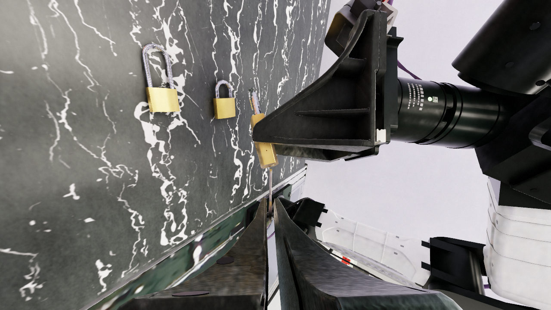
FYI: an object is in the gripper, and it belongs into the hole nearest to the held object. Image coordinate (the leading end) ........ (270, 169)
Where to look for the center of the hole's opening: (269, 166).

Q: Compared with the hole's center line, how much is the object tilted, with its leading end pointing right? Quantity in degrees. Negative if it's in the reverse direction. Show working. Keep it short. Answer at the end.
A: Leading end at (270, 169)
30 mm back along its center line: (270, 207)
If it were straight, that would be at (279, 205)
The difference has a component of 9.7 px left
At about 1.27 px/mm, that's 9.7 / 1.27 = 7.6 mm
Its rear end leans asin(7.6 / 30) = 15° that way, so its leading end points right
Final answer: +15
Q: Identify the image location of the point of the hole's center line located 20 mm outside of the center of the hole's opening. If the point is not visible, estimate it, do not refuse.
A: (275, 188)
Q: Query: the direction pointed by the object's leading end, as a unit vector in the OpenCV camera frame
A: [0.01, -0.99, 0.17]
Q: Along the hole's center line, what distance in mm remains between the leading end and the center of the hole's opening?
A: 2.9 mm
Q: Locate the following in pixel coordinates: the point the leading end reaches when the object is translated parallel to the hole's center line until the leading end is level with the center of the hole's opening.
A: (269, 165)
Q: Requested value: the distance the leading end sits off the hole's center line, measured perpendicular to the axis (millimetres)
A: 9.1
